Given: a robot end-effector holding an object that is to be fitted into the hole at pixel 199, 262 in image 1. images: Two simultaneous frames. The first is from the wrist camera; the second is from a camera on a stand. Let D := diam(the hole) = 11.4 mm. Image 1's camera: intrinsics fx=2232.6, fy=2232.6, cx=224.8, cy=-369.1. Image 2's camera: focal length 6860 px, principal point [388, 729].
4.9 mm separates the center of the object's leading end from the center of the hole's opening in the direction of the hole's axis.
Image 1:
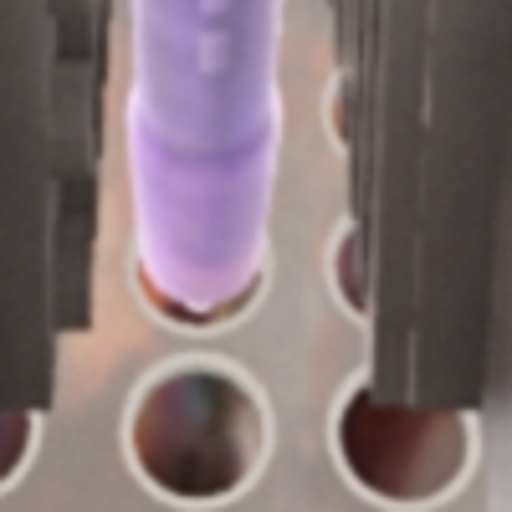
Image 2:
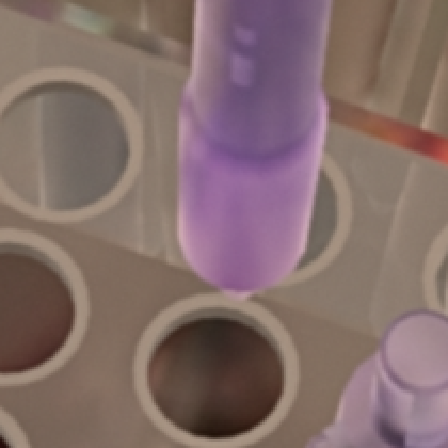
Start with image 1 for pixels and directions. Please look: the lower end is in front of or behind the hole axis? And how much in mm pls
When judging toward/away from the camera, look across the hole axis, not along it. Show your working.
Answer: Image 1: lower end at [200, 304], hole at [199, 262]
Image 2: lower end at [237, 293], hole at [216, 371]
Let g be the gap along the axis, d the offset away from image 1's camera, and s the offset to the right in image 1
s ≈ 0.1 mm
In image 1 it looks -3.6 mm out along the axis: 0.31 g + 0.95 d = -3.6
In image 2 it looks 6.6 mm out along the axis: 0.31 g - 0.92 d + 0.23 s = 6.6
Solving: g = 5.1 mm, d = -5.4 mm
=> 5.4 mm in front
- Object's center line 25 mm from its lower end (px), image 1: [202, 205]
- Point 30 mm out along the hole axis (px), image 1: [203, 141]
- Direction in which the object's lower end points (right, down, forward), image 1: [-0.02, 0.56, 0.83]
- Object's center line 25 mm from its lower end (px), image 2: [246, 194]
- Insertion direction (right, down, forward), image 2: [-0.05, 0.26, 0.97]
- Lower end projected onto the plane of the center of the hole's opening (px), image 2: [235, 312]
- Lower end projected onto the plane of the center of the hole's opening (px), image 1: [199, 321]
